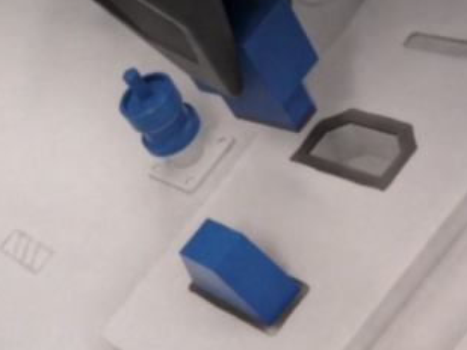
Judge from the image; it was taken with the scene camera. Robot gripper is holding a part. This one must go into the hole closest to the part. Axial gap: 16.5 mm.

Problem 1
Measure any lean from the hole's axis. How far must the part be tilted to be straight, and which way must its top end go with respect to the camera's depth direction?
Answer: 2 degrees, top end toward the camera
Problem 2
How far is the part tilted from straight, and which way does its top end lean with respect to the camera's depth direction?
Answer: 2 degrees, top end away from the camera
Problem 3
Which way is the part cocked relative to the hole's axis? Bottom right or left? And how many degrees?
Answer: right, 1 degree
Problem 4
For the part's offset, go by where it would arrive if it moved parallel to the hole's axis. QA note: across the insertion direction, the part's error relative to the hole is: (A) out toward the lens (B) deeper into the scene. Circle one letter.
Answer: B
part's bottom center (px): (277, 110)
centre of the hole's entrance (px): (356, 145)
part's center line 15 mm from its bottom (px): (245, 59)
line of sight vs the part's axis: 50 degrees
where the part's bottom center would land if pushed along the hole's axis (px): (307, 160)
